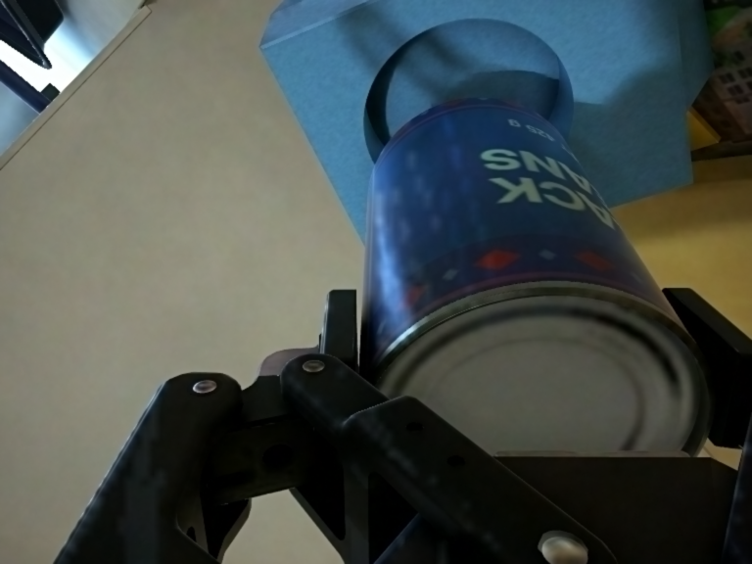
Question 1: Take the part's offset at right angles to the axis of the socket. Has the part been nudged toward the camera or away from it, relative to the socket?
Away from it
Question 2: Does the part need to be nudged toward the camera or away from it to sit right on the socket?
Toward it
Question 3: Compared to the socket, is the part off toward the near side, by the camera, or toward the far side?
Toward the far side, 13.1 mm.
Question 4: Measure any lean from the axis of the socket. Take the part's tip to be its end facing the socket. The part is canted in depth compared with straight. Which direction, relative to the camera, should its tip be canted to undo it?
Toward the camera
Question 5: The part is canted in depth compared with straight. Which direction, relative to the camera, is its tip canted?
Away from the camera
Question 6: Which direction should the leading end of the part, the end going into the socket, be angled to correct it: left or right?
right
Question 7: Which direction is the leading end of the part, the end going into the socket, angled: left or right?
left
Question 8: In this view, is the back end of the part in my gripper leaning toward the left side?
No
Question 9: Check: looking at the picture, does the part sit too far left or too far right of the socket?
Too far left
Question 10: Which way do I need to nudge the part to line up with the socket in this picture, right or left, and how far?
Right, 3.7 mm
